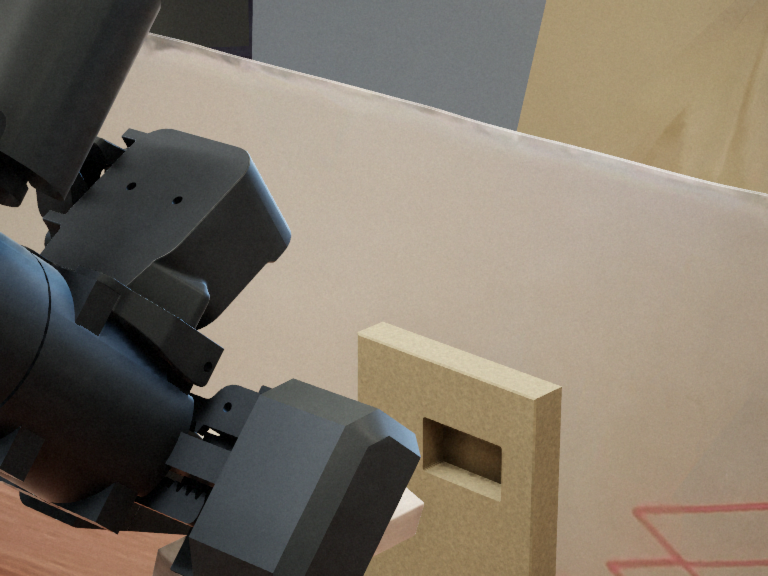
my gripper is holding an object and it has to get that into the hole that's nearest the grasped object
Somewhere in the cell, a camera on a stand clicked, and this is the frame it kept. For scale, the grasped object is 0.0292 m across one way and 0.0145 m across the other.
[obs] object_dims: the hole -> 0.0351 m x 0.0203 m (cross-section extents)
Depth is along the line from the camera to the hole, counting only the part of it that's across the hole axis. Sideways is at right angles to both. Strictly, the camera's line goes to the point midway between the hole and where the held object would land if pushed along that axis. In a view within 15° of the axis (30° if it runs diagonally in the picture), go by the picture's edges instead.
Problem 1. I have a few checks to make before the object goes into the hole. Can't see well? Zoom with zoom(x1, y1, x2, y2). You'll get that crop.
zoom(340, 340, 560, 560)
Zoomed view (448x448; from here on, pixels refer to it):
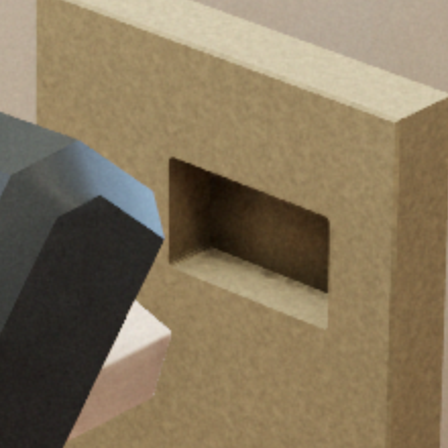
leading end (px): (101, 311)
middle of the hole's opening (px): (247, 242)
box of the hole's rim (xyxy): [167, 155, 330, 330]
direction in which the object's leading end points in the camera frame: [0.70, -0.29, 0.65]
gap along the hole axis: 35.1 mm
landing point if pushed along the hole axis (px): (246, 241)

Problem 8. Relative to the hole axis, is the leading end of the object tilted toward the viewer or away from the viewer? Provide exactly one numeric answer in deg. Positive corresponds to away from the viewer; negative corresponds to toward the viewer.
-2.2

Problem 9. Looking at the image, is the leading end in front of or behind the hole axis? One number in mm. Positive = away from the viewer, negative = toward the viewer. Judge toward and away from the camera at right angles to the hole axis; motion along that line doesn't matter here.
0.1

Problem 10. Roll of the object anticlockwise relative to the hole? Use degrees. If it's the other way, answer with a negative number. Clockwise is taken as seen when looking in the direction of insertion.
-18.7

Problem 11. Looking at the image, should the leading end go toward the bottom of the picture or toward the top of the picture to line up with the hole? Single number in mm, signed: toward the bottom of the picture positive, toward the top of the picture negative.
0.2
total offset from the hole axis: 0.2 mm
